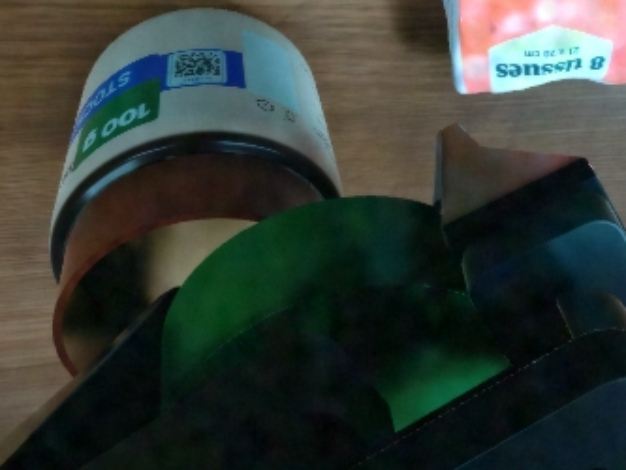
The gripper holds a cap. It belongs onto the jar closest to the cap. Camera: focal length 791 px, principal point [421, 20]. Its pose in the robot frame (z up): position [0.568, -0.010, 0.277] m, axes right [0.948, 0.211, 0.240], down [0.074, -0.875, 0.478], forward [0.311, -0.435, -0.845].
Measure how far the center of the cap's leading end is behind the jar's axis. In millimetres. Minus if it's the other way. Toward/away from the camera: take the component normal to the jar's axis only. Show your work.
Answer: Leading end at [339, 326], jar at [206, 320]
Gap along the axis ≈ 12.9 mm
Pushed straight on, it lands at [330, 277]
Its miss has a component of 21.3 px toward the viewer
Scale that way ≈ 3.35 px/mm
Offset = 21.3 / 3.35 = 6.4 mm
Answer: -6.4
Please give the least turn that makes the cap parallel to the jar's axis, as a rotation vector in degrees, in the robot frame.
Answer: [0, 0, 0]
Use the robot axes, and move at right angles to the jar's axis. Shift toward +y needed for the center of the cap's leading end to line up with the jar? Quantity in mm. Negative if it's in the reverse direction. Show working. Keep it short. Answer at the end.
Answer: Move to the right ≈ -26.1 mm, along [0.98, 0.19, 0.00]
Move away from the viewer ≈ 6.4 mm, along [0.19, -0.98, 0.00]
y: -26.1 × 0.19 + 6.4 × -0.98 = -11.2 mm
Answer: -11.2
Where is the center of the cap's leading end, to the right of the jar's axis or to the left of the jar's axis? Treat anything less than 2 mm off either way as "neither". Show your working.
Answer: Leading end at [339, 326], jar at [206, 320]
Gap along the axis ≈ 12.9 mm
Pushed straight on, it lands at [330, 277]
Its miss has a component of 127.5 px to the right
Scale that way ≈ 4.89 px/mm
Offset = 127.5 / 4.89 = 26.1 mm
Answer: Right
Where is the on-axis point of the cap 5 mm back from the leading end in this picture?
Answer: [343, 347]
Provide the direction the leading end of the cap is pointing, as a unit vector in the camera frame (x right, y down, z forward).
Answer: [-0.24, -0.48, 0.84]
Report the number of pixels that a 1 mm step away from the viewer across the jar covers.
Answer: 3.3
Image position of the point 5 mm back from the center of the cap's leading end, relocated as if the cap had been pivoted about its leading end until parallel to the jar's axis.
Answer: [343, 347]
